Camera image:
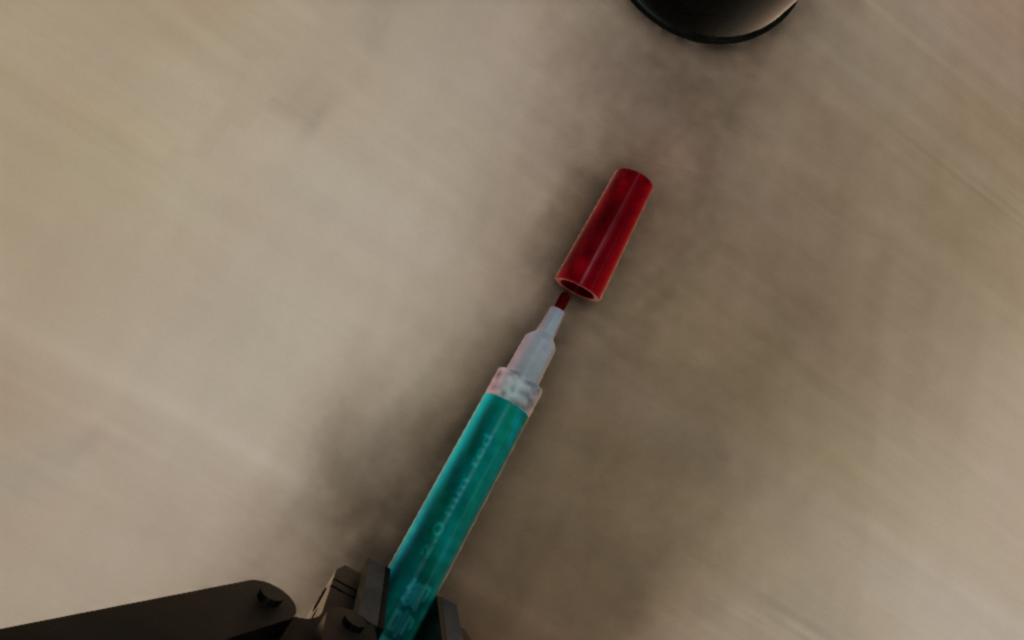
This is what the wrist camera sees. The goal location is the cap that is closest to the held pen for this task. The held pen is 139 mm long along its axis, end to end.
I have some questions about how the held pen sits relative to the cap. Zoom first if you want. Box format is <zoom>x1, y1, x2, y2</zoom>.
<zoom>500, 250, 620, 370</zoom>
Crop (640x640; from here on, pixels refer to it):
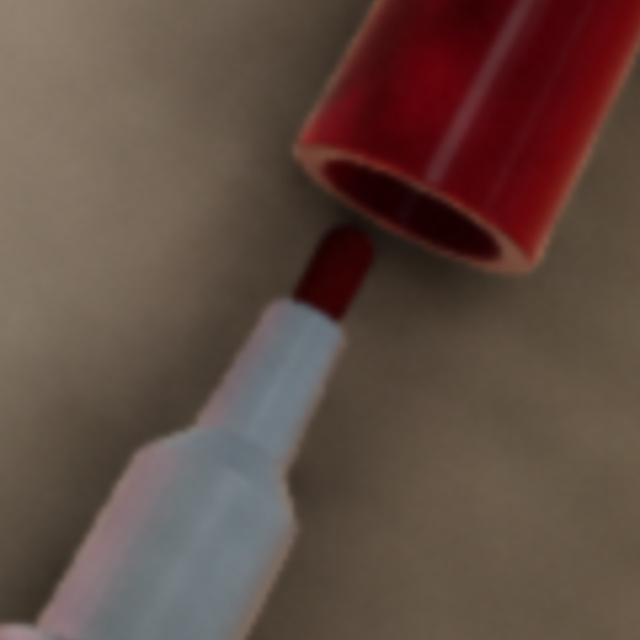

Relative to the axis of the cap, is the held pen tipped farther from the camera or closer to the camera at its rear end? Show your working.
If it were straight, the held pen would be seen about 78° from end-on
It's seen about 66° from end-on
Its rear end leans 78 - 66 = 12° closer to the camera, so its leading end points farther from the camera
Final answer: Closer

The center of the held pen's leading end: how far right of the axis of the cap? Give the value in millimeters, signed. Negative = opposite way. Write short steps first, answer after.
Leading end at (357, 231), cap at (411, 210)
Gap along the axis ≈ 2.0 mm
Pushed straight in, it lands at (372, 203)
Its miss has a component of 38.2 px left
Scale that way ≈ 15.93 px/mm
Offset = 38.2 / 15.93 = 2.4 mm
Final answer: -2.4

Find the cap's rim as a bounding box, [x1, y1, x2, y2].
[322, 160, 500, 259]

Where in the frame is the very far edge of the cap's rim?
(401, 229)

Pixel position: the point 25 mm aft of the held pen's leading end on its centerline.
(179, 563)

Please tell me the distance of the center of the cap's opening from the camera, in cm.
19.9 cm

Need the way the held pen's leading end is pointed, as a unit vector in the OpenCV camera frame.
[0.46, -0.82, 0.33]

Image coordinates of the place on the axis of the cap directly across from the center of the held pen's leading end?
(396, 238)
